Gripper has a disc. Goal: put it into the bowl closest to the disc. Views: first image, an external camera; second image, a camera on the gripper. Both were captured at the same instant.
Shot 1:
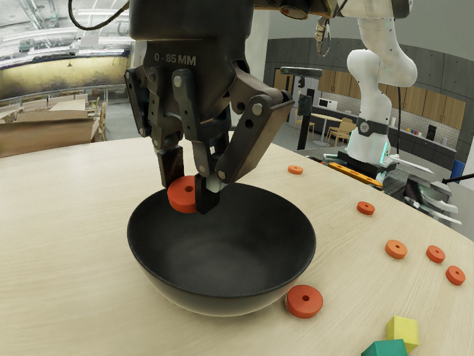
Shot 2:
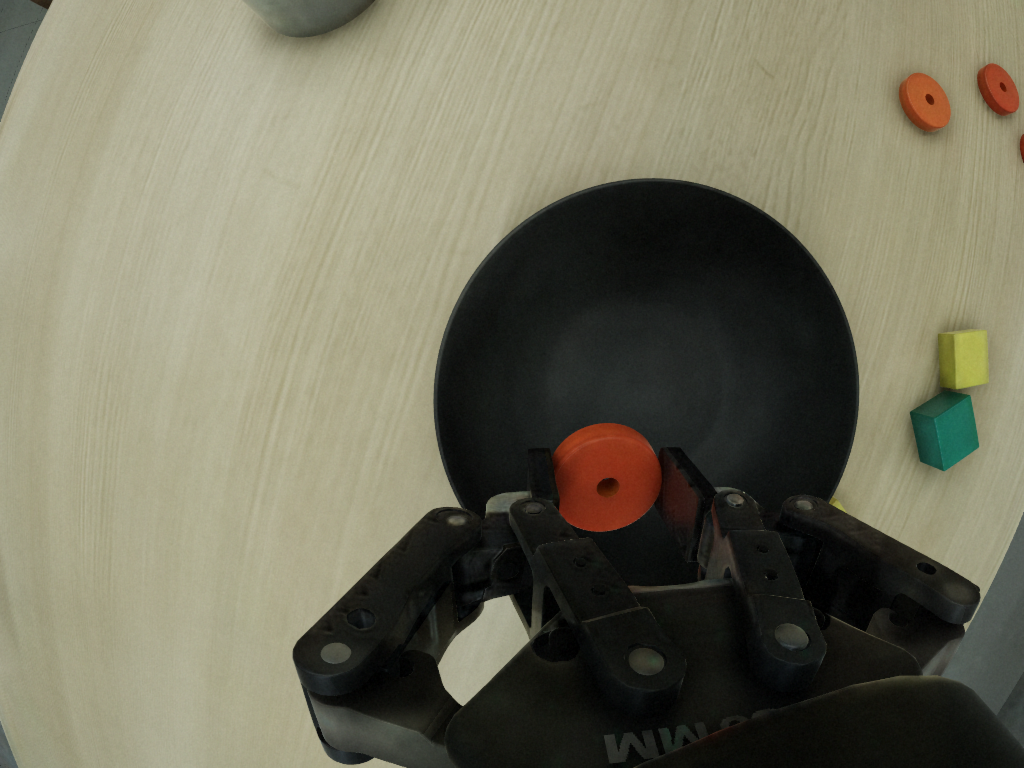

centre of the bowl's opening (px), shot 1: (223, 219)
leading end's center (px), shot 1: (190, 197)
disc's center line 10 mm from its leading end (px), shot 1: (188, 189)
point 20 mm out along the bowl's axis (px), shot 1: (224, 200)
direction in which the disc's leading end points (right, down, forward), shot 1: [-0.02, 0.76, 0.65]
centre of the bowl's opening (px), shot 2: (662, 407)
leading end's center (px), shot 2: (601, 470)
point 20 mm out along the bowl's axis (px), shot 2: (673, 416)
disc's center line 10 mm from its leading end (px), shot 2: (607, 487)
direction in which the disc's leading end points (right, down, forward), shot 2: [-0.02, -0.38, 0.93]
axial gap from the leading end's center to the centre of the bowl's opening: 20.1 mm
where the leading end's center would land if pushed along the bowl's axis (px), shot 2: (597, 456)
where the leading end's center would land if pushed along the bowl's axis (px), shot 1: (190, 217)
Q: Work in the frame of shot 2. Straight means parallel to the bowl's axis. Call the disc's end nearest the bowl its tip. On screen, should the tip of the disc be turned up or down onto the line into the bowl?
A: down
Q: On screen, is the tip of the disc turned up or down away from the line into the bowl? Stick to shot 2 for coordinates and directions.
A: up
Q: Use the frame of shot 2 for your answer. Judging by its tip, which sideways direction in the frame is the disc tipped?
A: Left
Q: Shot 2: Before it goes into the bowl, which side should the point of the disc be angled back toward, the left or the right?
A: It should be angled back toward the right.
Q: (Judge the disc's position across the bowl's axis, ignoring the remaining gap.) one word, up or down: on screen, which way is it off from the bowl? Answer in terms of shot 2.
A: down
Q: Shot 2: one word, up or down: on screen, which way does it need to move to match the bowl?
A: up
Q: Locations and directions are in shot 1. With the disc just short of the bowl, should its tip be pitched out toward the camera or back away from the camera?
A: Out toward the camera
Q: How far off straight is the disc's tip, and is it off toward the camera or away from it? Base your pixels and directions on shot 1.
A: 17°, away from the camera
